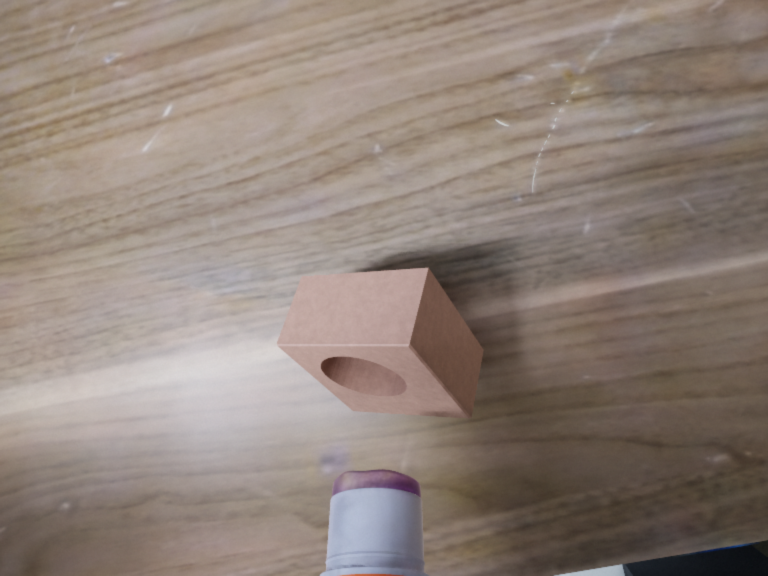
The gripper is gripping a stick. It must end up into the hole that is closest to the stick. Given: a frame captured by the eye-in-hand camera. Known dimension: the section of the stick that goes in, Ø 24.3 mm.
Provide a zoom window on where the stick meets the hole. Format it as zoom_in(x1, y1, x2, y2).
zoom_in(200, 216, 560, 576)
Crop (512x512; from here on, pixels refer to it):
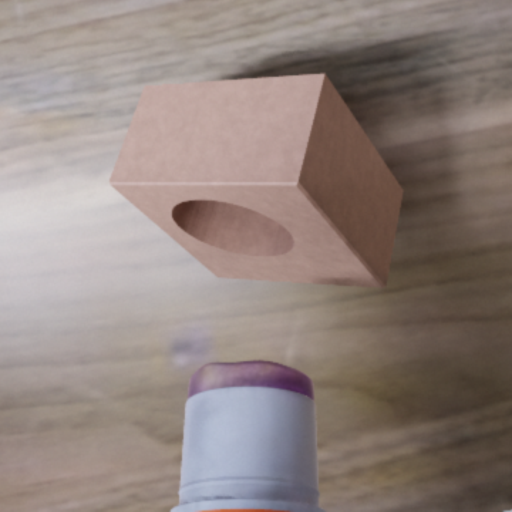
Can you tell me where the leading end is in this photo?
(250, 374)
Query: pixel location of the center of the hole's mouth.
(232, 229)
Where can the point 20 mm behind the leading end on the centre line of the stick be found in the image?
(248, 488)
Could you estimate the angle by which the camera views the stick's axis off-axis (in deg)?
73 degrees
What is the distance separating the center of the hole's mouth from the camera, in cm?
19.0 cm
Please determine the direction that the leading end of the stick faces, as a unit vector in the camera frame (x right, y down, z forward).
[0.01, -0.82, 0.57]
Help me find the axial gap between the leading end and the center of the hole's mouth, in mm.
30.6 mm
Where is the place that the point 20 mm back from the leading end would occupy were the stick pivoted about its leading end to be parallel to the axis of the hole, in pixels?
(223, 485)
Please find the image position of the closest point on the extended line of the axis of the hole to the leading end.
(192, 369)
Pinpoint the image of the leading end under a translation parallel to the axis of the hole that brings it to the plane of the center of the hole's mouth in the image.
(287, 227)
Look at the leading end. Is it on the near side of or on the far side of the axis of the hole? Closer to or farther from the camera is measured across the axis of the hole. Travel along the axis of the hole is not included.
Near side
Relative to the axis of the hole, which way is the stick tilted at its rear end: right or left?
Right
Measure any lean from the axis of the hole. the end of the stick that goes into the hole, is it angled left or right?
left
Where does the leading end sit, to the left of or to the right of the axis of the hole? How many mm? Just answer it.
Right, 11.1 mm
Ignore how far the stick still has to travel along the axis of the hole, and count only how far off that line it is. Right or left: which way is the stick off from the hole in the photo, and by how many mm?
Right, 11.1 mm
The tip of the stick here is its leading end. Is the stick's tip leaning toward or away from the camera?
It's leaning away from the camera.
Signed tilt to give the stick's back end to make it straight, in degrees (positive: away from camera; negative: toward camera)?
+5°
